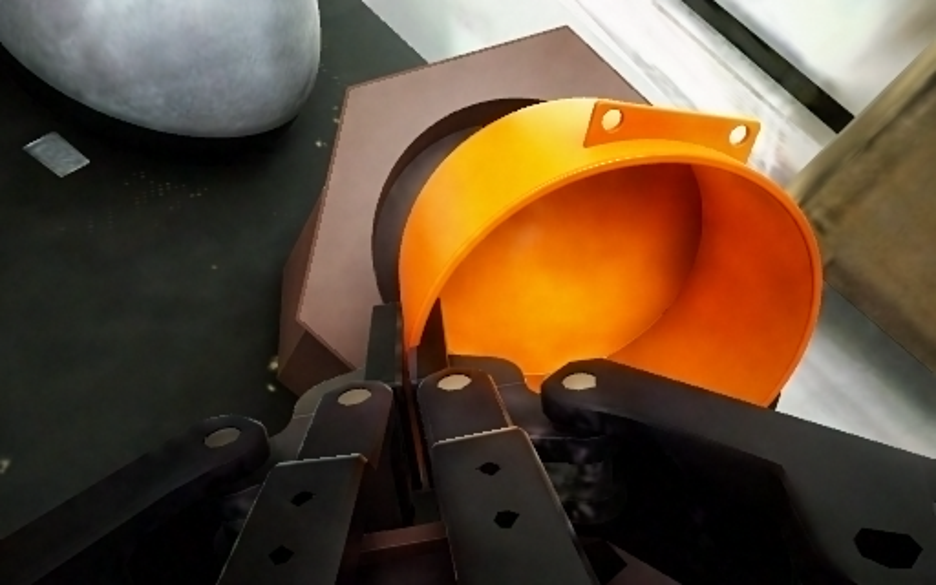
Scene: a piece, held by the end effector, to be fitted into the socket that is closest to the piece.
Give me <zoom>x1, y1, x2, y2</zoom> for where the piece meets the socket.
<zoom>290, 10, 820, 540</zoom>
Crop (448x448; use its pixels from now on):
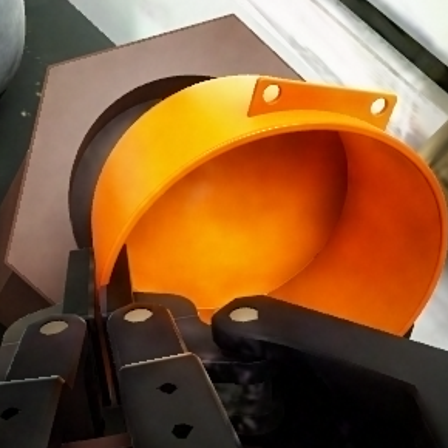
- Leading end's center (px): [224, 205]
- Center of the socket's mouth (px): [195, 200]
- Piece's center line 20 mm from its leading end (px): [246, 241]
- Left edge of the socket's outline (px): [67, 199]
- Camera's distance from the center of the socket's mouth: 19.9 cm
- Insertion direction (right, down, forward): [-0.11, 0.04, 0.99]
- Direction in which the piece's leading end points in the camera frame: [-0.18, -0.54, 0.82]

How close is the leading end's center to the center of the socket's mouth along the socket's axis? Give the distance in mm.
Can't tell exactly when looking along the axis: roughly 10 to 30 mm. A look from the side would help.
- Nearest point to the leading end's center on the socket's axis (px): [213, 190]
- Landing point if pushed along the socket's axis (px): [206, 213]

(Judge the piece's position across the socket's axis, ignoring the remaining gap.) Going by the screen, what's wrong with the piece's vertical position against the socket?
It's low

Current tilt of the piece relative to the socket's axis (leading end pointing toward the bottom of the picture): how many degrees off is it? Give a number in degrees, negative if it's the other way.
-35

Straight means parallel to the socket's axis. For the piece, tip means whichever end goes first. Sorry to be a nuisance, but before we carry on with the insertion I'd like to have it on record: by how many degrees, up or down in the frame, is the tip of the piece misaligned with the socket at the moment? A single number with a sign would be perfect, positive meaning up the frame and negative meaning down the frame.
+35°
